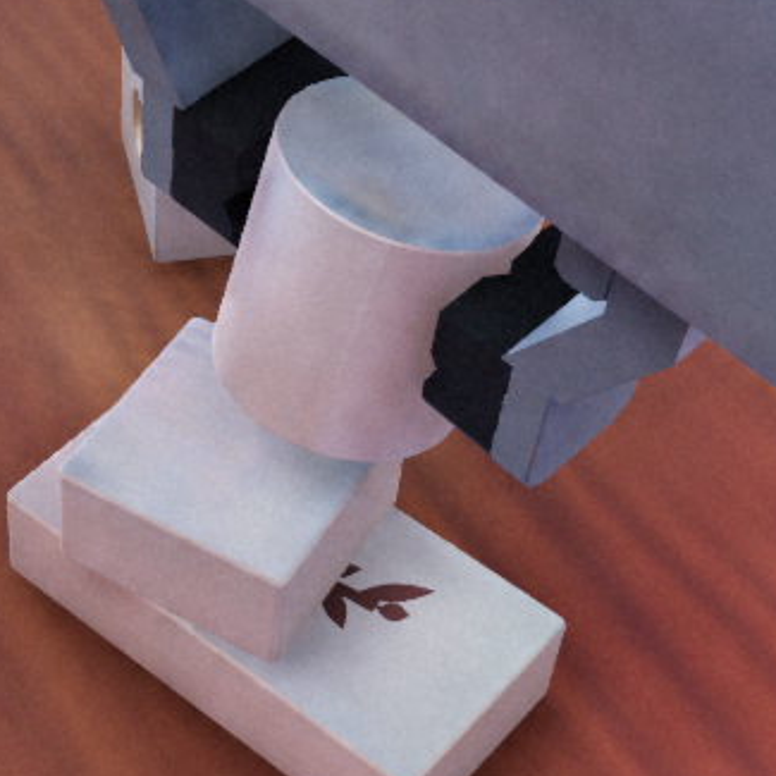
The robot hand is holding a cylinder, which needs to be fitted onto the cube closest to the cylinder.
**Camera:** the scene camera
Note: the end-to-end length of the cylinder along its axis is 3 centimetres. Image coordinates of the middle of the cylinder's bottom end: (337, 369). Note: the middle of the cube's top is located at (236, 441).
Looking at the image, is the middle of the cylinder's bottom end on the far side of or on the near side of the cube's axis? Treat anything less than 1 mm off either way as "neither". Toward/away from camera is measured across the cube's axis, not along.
far side
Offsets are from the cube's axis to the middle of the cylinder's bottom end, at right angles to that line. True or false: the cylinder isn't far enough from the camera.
False
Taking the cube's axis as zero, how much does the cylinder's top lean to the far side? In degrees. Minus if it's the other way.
5
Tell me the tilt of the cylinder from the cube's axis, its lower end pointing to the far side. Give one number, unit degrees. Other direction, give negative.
-5
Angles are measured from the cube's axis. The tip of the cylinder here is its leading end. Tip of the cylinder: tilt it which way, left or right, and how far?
10° to the right
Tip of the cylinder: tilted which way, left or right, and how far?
10° to the left
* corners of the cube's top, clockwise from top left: (194, 310), (415, 413), (284, 588), (52, 470)
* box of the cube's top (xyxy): [52, 310, 415, 588]
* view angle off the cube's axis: 41°
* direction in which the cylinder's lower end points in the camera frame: [-0.21, 0.70, 0.68]
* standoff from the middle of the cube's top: 8 mm
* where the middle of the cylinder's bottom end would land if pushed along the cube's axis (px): (331, 417)
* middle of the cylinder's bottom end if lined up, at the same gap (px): (240, 393)
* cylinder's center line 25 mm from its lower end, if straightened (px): (358, 202)
